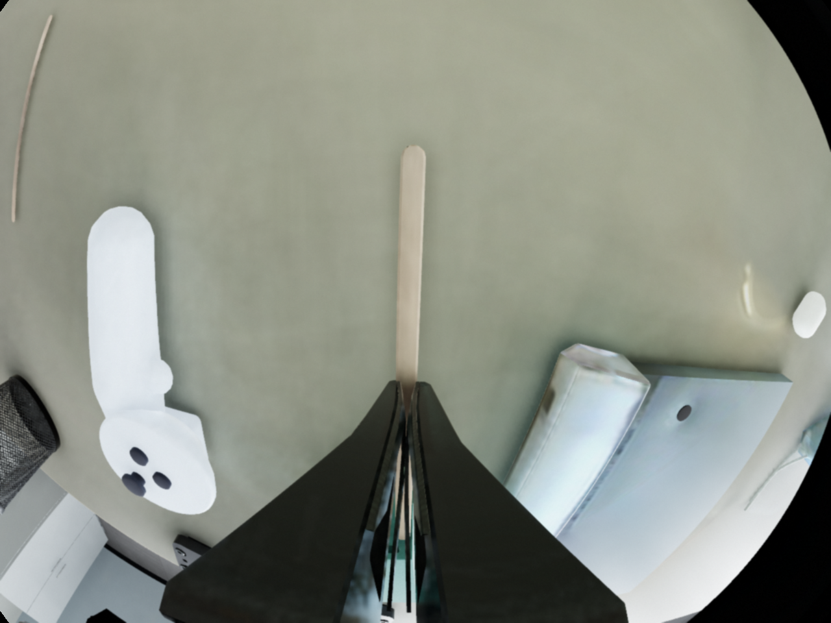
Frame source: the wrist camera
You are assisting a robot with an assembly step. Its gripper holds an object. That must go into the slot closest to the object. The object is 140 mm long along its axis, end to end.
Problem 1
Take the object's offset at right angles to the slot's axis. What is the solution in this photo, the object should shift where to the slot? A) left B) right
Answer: A
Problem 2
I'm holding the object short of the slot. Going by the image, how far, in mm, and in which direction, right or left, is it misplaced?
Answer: 5.8 mm, right
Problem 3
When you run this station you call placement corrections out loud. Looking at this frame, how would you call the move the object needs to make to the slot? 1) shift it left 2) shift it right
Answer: 1
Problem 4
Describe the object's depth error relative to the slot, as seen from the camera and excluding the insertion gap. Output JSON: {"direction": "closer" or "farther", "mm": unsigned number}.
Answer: {"direction": "farther", "mm": 3.4}
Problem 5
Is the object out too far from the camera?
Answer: Yes
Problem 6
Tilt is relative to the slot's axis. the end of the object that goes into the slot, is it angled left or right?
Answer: left
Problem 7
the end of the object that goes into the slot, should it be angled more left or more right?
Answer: right
